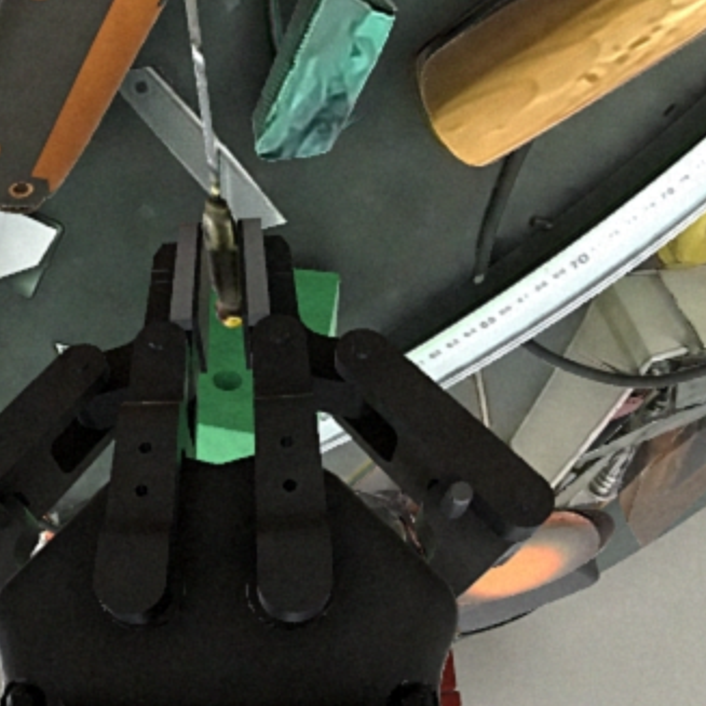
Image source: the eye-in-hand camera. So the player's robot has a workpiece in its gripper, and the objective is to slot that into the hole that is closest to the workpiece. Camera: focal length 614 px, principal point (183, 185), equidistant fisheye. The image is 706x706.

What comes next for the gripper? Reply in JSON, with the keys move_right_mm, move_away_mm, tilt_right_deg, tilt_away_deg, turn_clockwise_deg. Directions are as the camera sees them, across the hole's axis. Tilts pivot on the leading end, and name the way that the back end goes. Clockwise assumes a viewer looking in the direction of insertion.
{"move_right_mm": -3.5, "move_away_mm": 0.1, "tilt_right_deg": 1, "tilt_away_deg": 4, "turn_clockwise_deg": 0}
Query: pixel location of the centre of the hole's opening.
(227, 380)
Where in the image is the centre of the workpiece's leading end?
(231, 319)
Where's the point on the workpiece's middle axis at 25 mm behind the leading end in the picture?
(224, 267)
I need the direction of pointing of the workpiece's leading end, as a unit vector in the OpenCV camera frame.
[0.13, 0.76, 0.64]
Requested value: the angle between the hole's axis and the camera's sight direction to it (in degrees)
36.1°
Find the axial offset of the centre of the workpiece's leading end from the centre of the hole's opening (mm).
32.3 mm
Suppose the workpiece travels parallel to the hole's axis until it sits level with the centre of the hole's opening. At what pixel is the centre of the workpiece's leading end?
(237, 379)
